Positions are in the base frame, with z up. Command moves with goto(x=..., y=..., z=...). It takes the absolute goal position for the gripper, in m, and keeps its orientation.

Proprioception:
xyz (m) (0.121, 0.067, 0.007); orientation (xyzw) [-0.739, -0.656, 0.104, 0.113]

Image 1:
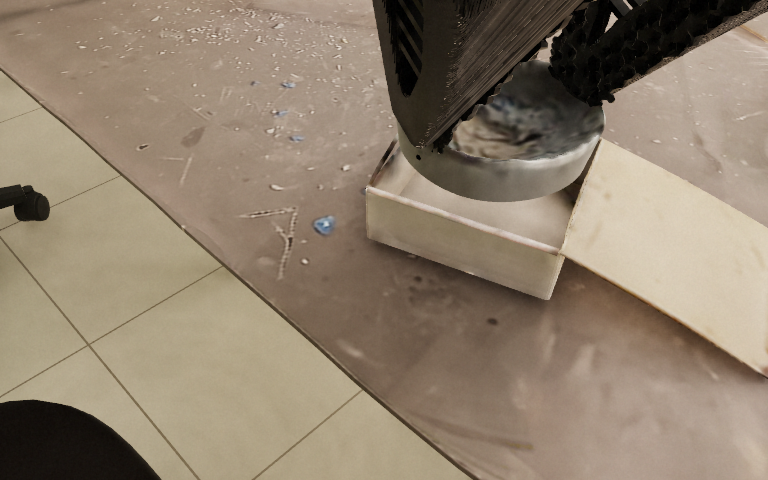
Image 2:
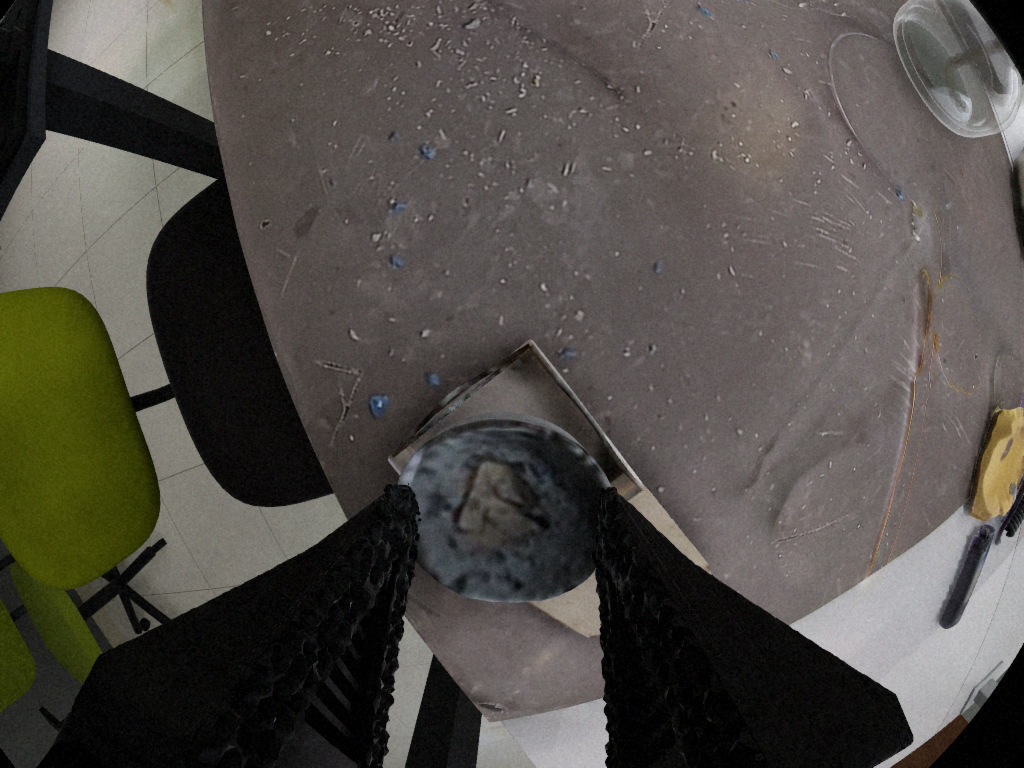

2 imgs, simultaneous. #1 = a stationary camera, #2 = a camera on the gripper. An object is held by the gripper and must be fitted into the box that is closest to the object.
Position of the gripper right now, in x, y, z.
(0.121, 0.067, 0.007)
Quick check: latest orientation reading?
[-0.739, -0.656, 0.104, 0.113]
